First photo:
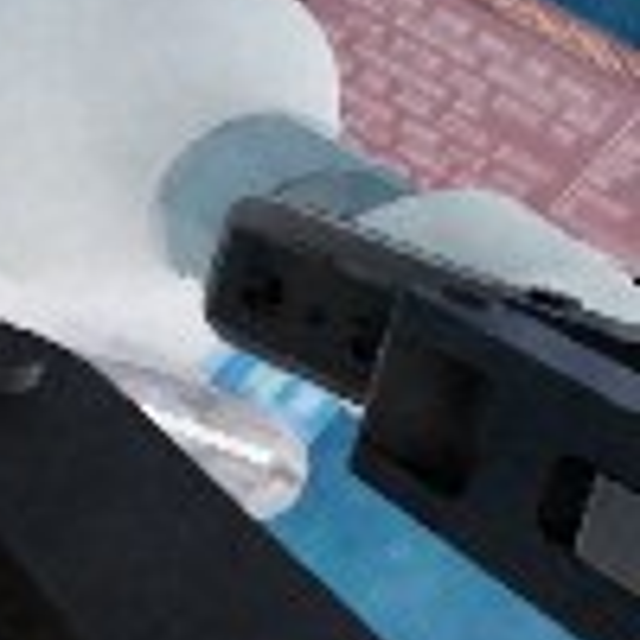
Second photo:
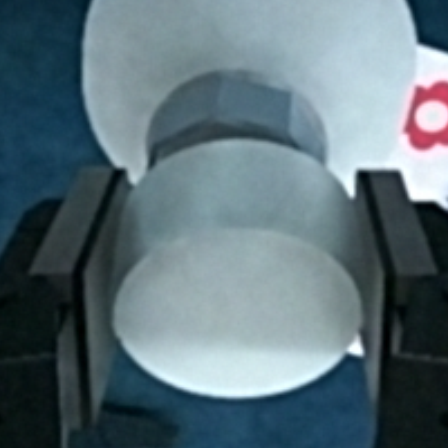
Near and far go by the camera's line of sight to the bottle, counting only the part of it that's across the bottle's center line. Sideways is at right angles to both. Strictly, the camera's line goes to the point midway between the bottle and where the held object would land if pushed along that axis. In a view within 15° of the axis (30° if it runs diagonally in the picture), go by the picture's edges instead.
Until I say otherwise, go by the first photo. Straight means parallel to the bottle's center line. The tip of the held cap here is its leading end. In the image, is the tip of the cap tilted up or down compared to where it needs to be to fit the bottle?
up
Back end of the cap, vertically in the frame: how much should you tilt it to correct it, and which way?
7°, up
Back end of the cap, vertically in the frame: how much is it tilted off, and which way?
7°, down
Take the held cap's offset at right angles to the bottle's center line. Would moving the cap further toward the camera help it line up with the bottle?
Yes
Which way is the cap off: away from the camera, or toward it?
away
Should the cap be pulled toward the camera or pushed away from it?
pulled
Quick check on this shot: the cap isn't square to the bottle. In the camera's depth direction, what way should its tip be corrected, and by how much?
Away from the camera, 6°
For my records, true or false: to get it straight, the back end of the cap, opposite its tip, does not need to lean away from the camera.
True
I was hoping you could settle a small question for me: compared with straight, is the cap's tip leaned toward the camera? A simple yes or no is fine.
Yes
